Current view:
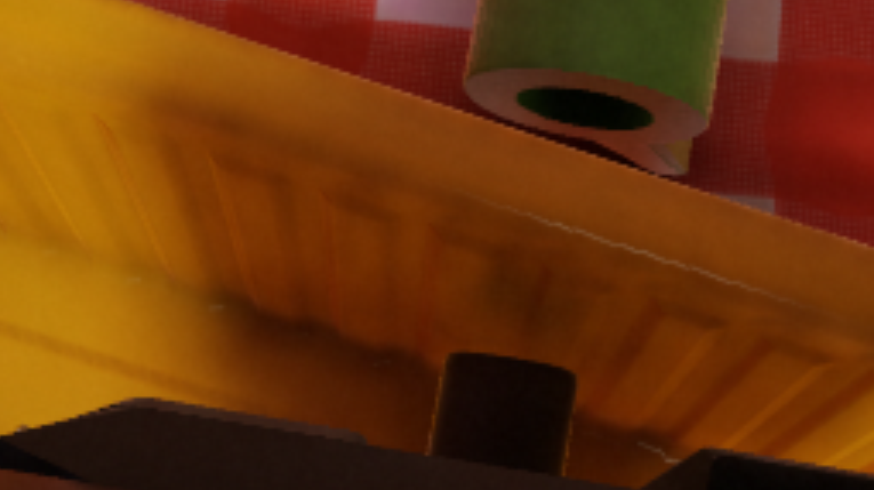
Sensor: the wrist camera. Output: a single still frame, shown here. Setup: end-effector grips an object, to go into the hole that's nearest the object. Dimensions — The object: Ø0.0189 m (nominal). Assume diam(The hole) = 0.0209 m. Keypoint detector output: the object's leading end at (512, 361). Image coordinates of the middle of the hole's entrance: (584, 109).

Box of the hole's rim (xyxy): [515, 87, 654, 130]
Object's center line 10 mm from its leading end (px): (500, 433)
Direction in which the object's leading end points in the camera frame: [0.16, -0.97, 0.17]
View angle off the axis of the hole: 75°
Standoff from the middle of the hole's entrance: 3.86 cm
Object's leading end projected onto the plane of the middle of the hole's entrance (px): (558, 94)
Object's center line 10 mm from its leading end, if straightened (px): (500, 433)
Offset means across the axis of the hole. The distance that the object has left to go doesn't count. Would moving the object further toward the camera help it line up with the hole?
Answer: No
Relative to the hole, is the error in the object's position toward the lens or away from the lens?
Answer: Toward the lens
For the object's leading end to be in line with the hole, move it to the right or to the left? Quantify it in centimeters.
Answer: Right, 0.42 cm
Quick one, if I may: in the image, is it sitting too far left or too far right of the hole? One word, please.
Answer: left
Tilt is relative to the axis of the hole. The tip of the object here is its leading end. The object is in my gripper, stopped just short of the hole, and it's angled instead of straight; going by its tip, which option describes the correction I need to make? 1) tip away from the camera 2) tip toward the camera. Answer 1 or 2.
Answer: 2
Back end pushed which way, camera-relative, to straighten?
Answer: Away from the camera.
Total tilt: 4°
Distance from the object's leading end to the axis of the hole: 0.72 cm
